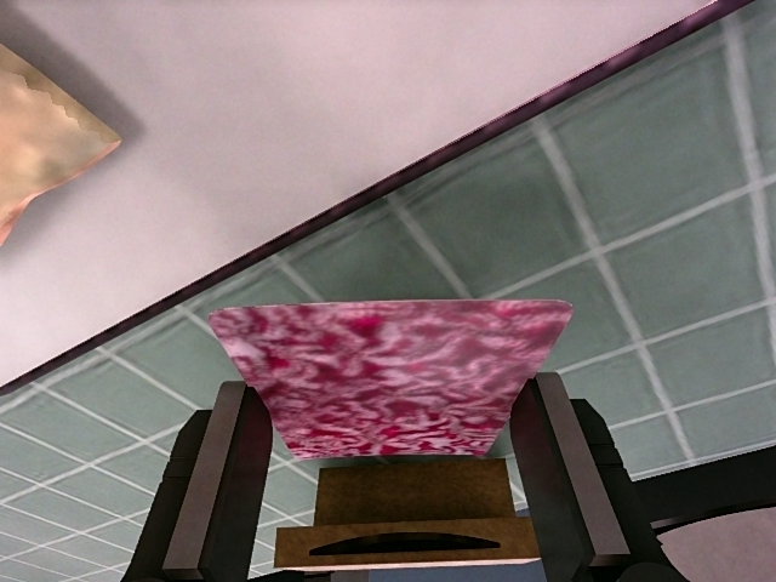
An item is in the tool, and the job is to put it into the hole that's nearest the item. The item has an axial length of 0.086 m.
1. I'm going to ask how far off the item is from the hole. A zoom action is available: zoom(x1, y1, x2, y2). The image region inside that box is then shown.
zoom(270, 212, 640, 582)
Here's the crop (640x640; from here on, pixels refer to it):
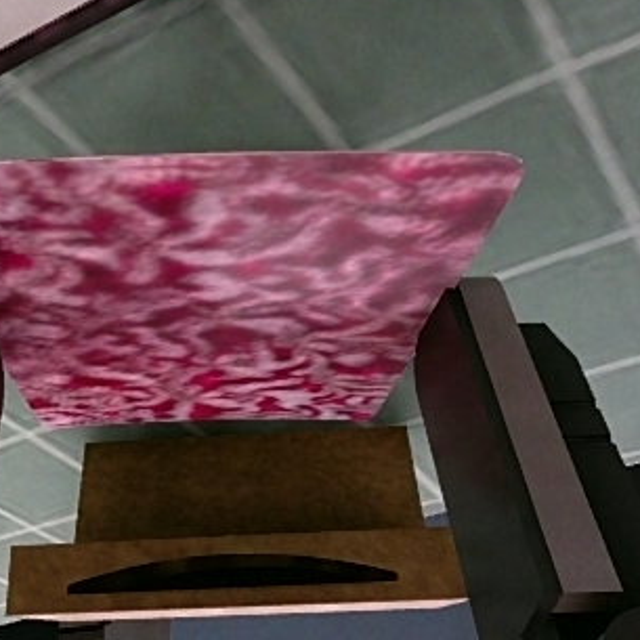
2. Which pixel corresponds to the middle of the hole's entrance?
(229, 570)
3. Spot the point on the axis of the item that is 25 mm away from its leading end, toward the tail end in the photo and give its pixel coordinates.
(208, 376)
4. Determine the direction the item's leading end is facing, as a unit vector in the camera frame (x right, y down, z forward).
[0.00, 0.55, 0.83]
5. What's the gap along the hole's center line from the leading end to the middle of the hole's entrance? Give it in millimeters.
Unclear when looking along the axis: about 20 to 38 mm. A side view would settle it.
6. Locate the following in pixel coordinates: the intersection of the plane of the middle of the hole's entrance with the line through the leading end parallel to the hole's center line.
(222, 449)
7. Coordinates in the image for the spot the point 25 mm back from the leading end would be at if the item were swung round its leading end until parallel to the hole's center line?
(189, 383)
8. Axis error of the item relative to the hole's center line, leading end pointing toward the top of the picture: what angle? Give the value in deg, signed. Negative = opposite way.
-2.2
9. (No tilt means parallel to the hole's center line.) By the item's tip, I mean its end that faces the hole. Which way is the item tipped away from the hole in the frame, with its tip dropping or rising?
dropping
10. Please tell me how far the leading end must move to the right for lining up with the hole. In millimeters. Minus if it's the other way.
1.1
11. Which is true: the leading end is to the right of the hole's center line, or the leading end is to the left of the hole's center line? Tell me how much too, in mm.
1.1 mm left
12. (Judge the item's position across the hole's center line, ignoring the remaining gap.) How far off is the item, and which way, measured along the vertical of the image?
21.4 mm toward the top
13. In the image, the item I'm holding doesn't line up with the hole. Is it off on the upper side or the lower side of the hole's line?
upper
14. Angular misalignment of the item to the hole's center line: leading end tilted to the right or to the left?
left
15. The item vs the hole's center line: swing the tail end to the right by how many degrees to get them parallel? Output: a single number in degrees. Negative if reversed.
-6.4
